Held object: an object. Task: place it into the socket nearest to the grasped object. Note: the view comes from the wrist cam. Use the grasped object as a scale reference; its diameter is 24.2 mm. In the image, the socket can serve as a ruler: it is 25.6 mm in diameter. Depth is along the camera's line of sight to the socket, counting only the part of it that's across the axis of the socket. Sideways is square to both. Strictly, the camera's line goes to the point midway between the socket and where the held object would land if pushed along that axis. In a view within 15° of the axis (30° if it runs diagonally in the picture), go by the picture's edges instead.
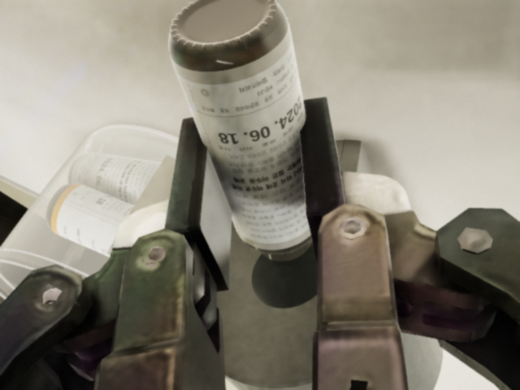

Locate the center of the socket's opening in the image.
[290, 269]
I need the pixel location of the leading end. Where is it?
[284, 237]
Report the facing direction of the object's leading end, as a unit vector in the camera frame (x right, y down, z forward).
[0.20, 0.66, 0.72]
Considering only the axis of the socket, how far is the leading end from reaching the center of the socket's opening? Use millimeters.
11.9 mm
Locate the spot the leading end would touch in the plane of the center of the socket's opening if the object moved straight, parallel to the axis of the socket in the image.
[299, 260]
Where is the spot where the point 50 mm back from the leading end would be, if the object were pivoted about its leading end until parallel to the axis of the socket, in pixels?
[203, 108]
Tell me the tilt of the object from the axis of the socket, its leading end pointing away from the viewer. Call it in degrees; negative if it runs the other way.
5.5
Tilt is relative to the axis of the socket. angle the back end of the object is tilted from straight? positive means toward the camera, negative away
+5.5°
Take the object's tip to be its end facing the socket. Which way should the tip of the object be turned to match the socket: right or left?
Right
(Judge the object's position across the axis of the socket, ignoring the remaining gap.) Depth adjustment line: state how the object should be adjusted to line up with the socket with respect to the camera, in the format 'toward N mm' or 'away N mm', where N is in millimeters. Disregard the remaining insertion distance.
toward 1.1 mm
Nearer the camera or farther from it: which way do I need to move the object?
Nearer the camera.
